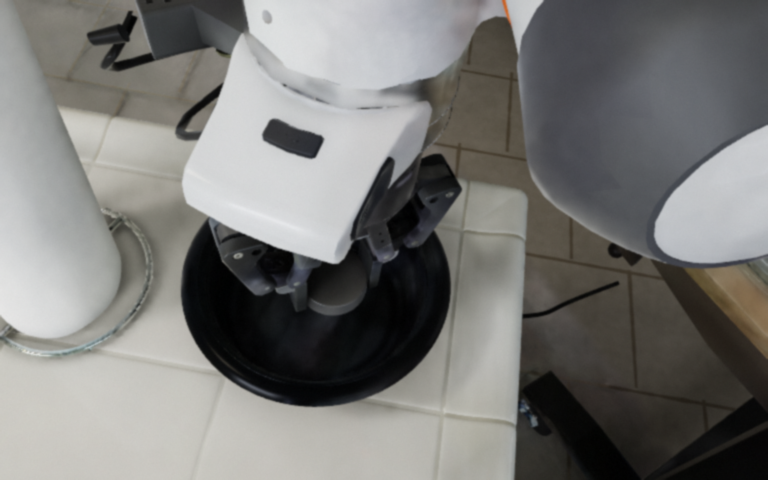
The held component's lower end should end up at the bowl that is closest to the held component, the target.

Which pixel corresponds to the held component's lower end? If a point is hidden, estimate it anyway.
(332, 284)

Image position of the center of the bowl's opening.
(317, 271)

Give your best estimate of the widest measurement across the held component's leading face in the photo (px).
68

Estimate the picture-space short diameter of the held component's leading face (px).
60

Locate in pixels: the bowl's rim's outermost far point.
(321, 178)

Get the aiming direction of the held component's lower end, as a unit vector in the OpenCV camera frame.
[-0.10, 0.52, 0.85]

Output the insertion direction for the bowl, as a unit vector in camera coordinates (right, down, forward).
[-0.09, 0.52, 0.85]

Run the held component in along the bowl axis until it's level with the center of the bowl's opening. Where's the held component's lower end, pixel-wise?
(332, 286)

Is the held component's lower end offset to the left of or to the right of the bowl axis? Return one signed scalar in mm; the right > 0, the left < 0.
10

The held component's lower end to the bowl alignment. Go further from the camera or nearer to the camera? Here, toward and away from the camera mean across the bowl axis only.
Further

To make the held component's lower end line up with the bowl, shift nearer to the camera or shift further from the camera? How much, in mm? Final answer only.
11 mm further

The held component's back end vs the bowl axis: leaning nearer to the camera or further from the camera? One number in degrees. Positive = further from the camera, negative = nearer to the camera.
0

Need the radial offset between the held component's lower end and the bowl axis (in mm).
15
